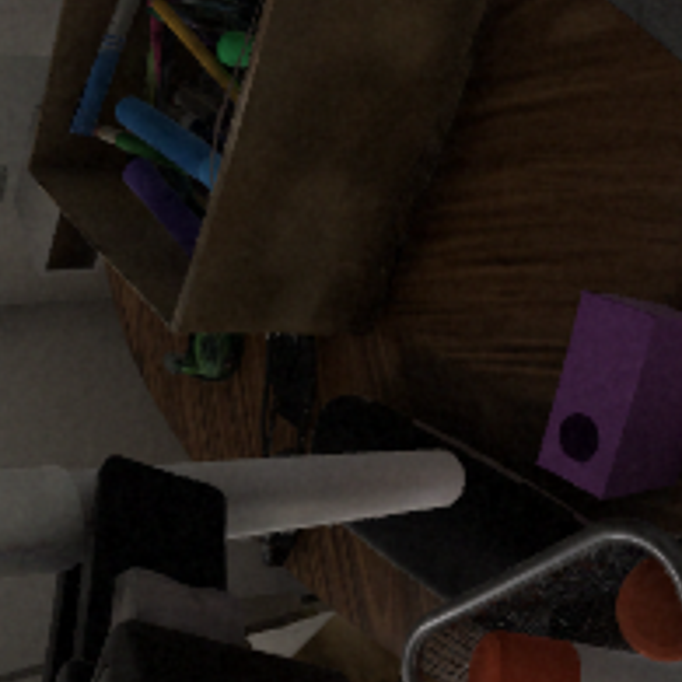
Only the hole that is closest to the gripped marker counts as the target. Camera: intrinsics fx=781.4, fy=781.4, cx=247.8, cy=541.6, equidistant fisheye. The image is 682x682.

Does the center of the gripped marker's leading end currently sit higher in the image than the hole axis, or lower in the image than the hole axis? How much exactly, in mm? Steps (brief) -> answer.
Leading end at [443, 477], hole at [578, 437]
Gap along the axis ≈ 65.5 mm
Pushed straight in, it lands at [586, 458]
Its miss has a component of 21.1 px toward the bottom of the picture
Scale that way ≈ 3.29 px/mm
Offset = 21.1 / 3.29 = 6.4 mm
Final answer: 6.4 mm lower

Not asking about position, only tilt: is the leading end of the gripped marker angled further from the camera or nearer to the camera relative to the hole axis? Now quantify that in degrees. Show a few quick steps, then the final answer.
If it were straight, the gripped marker would be seen about 43° from end-on
It's seen about 38° from end-on
Its tail end leans 43 - 38 = 5° nearer to the camera, so its leading end points further from the camera
Final answer: 5° further

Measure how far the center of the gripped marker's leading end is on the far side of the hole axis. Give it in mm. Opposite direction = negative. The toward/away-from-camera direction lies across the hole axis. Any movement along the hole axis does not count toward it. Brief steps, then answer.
Leading end at [443, 477], hole at [578, 437]
Gap along the axis ≈ 65.5 mm
Pushed straight in, it lands at [586, 458]
Its miss has a component of 5.1 px nearer to the camera
Scale that way ≈ 2.69 px/mm
Offset = 5.1 / 2.69 = 1.9 mm
Final answer: -1.9

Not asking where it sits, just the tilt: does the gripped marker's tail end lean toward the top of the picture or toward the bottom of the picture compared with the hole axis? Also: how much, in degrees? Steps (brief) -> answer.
Leading end at [443, 477]
50 mm back along its center line: [290, 493]
If it were straight, that would be at [277, 501]
The difference has a component of 6.6 px toward the top of the picture
At about 4.96 px/mm, that's 6.6 / 4.96 = 1.3 mm
Its tail end leans asin(1.3 / 50) = 1° that way, so its leading end points toward the bottom of the picture
Final answer: 1° up
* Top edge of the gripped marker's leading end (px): [440, 449]
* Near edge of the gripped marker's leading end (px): [466, 475]
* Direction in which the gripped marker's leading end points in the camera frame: [0.78, -0.12, 0.61]
